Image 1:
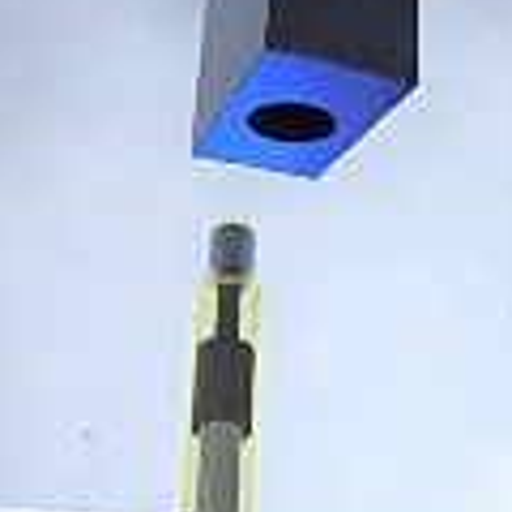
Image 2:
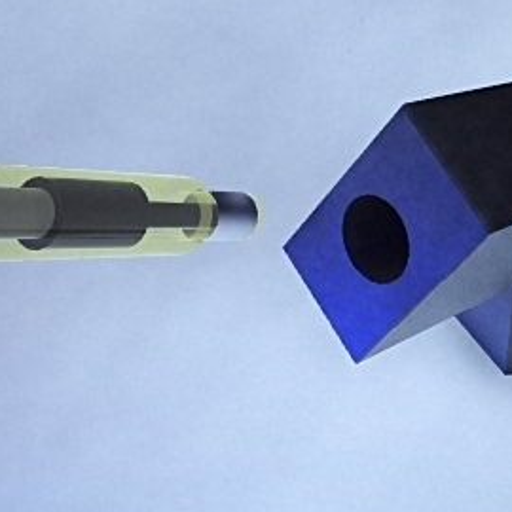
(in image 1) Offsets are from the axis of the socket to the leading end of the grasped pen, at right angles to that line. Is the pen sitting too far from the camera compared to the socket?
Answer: No
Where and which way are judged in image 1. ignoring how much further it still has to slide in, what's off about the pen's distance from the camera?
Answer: it's too close
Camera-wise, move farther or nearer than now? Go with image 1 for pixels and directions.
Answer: Farther
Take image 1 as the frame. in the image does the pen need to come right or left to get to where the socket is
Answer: right
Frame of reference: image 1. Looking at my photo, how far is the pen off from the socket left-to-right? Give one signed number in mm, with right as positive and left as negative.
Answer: -7.3 mm
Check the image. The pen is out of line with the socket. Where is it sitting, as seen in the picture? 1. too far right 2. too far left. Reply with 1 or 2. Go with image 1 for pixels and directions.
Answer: 2
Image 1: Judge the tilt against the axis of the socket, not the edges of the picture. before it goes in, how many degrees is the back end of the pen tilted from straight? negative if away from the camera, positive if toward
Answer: +18°
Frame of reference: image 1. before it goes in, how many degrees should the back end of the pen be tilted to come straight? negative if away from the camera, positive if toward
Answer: -18°
